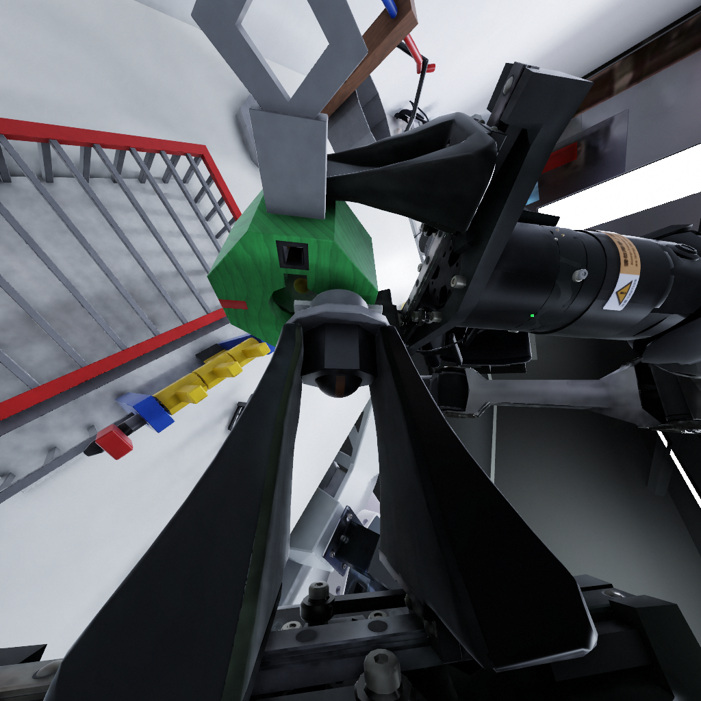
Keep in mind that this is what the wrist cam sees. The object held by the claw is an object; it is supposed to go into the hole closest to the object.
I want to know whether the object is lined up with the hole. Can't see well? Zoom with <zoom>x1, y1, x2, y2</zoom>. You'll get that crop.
<zoom>220, 150, 490, 420</zoom>
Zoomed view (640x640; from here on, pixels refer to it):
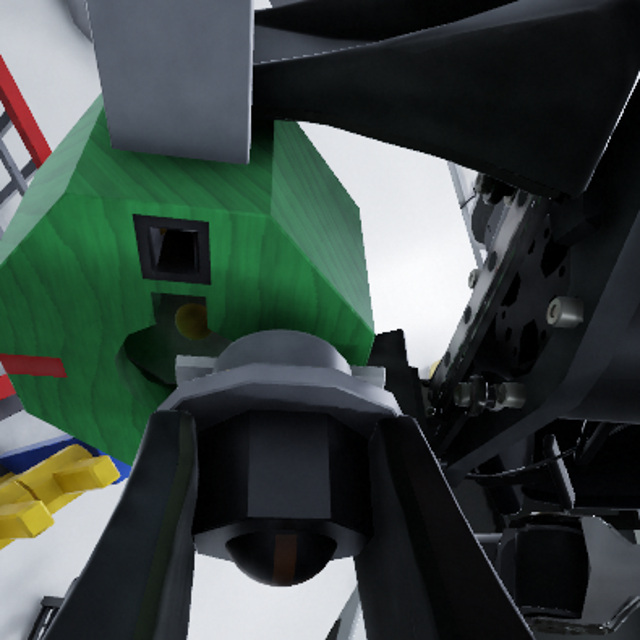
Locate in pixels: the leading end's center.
[281, 367]
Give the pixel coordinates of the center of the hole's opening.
[187, 376]
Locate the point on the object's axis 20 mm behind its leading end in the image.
[281, 473]
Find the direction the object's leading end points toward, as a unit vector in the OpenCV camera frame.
[-0.02, -0.92, 0.39]
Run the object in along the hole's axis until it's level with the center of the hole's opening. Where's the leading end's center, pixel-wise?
[281, 352]
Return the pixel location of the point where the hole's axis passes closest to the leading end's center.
[185, 390]
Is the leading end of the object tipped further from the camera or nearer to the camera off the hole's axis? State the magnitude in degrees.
Nearer, 10.4 degrees
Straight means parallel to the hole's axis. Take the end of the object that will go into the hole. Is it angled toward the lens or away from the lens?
Toward the lens
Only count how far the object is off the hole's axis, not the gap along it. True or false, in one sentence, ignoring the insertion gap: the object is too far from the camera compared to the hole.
False, it is not too far from the camera.
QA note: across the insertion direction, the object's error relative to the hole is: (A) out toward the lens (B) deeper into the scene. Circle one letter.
A
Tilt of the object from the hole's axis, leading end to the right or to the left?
Left
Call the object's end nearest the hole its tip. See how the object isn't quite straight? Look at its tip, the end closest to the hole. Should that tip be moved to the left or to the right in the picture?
Right
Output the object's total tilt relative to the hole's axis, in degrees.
10.6 degrees
